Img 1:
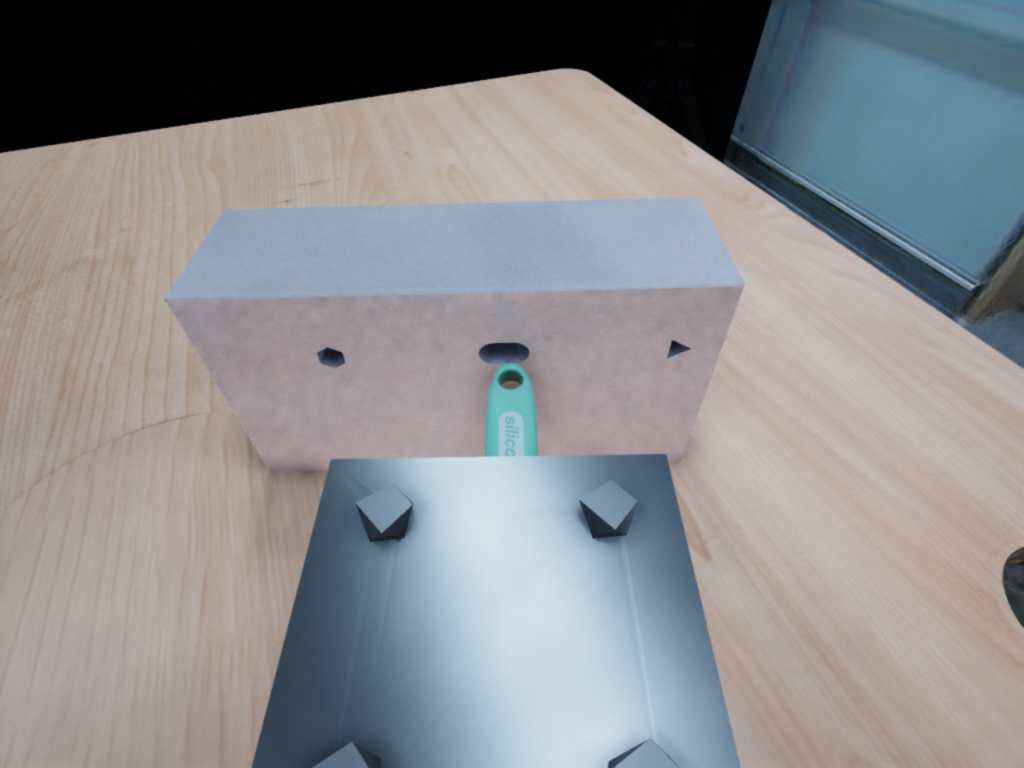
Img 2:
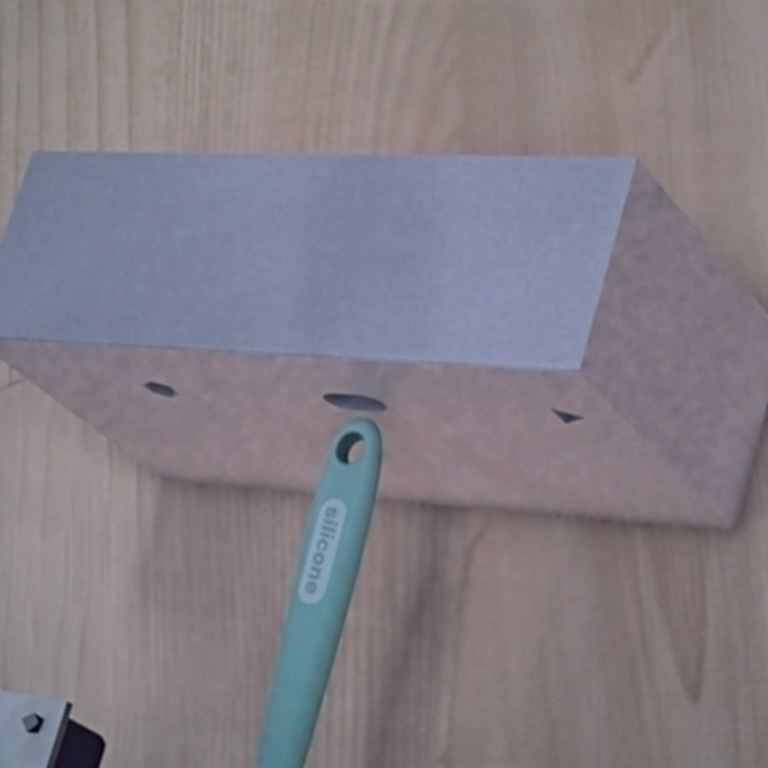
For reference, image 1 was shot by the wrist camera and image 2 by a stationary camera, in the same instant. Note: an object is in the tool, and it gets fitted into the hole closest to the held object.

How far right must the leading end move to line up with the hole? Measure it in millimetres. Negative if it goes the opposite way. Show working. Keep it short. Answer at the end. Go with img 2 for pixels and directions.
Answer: Leading end at (364, 418), hole at (354, 402)
Gap along the axis ≈ 2.6 mm
Pushed straight in, it lands at (367, 407)
Its miss has a component of 14.0 px right
Scale that way ≈ 4.45 px/mm
Offset = 14.0 / 4.45 = 3.1 mm
Answer: -3.1
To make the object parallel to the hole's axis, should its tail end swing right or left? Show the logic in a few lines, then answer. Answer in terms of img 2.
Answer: Leading end at (364, 418)
50 mm back along its center line: (312, 632)
If it were straight, that would be at (303, 626)
The difference has a component of 10.6 px right
At about 4.56 px/mm, that's 10.6 / 4.56 = 2.3 mm
Its tail end leans asin(2.3 / 50) = 3° that way, so its leading end points left
Answer: Left
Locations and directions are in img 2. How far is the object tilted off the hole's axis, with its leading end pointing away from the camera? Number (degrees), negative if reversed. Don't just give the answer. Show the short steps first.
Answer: If it were straight, the object would be seen about 72° from end-on
It's seen about 76° from end-on
Its tail end leans 76 - 72 = 4° away from the camera, so its leading end points toward the camera
Answer: -4
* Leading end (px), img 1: (510, 365)
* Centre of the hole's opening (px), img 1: (504, 353)
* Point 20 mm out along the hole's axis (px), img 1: (504, 401)
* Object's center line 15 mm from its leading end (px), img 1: (511, 403)
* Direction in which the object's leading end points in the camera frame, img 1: [-0.01, -0.79, 0.61]
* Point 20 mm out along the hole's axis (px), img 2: (330, 484)
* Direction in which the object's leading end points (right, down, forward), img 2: [0.23, -0.94, 0.25]
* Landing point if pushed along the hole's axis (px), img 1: (510, 359)
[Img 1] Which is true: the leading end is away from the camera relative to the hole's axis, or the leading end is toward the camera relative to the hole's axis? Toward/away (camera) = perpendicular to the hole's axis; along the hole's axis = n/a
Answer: Away
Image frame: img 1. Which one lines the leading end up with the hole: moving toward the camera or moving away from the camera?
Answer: Toward
